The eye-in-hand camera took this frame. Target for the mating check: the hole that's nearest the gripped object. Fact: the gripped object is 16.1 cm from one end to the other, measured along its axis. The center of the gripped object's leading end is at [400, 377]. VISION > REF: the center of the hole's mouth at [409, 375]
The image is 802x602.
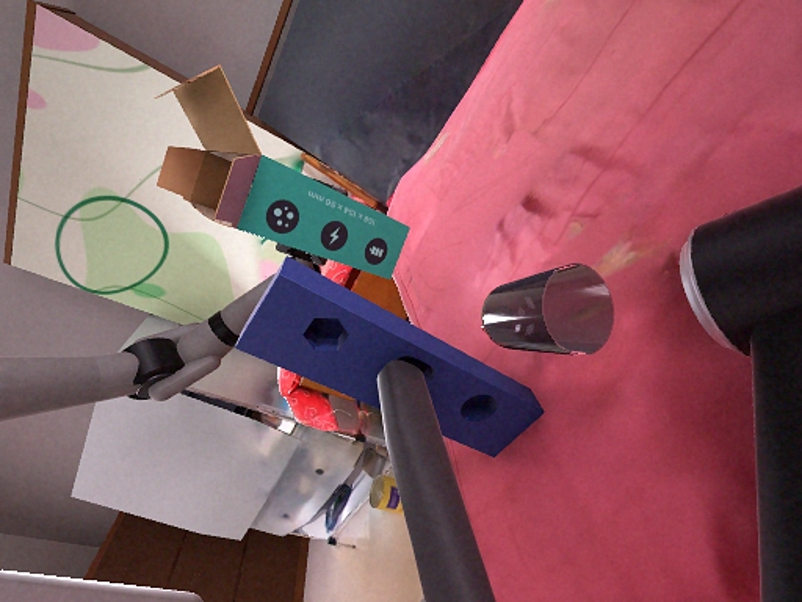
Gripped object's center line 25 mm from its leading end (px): [407, 408]
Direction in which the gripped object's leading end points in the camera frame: [-0.14, -0.44, 0.89]
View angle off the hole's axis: 42°
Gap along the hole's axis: 4 mm
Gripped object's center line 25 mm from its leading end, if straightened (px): [405, 410]
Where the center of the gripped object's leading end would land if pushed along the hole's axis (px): [399, 372]

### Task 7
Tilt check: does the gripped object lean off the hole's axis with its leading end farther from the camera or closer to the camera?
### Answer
Farther

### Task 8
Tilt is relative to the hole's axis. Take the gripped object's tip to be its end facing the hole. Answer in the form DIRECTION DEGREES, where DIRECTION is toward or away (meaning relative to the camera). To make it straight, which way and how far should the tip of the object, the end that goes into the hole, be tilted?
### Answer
toward 3

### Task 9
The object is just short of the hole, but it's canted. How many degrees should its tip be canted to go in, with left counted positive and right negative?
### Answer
-2°

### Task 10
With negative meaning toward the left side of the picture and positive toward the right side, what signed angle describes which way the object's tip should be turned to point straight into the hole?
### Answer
+2°

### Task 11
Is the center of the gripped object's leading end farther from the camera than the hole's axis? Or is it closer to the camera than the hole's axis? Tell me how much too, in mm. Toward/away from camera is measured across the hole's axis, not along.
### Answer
3 mm closer

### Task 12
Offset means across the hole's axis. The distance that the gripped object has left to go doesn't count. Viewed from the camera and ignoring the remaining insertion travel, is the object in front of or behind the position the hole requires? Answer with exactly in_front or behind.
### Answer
in_front
